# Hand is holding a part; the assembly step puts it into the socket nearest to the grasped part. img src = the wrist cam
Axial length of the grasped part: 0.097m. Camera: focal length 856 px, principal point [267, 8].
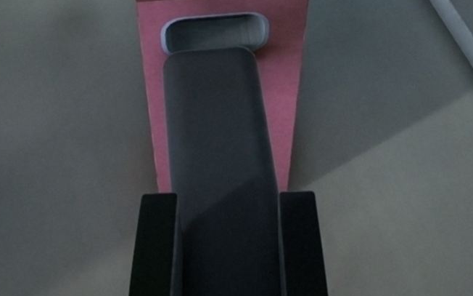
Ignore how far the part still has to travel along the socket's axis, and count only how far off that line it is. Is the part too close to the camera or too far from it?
Too far
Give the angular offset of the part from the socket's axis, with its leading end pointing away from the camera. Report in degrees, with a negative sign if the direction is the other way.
1
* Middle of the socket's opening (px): [215, 35]
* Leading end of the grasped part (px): [208, 57]
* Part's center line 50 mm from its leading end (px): [230, 238]
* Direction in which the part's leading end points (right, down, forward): [-0.14, -0.75, 0.65]
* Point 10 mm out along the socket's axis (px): [219, 67]
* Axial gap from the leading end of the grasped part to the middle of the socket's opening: 1.3 mm
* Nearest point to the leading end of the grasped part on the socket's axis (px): [215, 39]
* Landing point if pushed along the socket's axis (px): [207, 53]
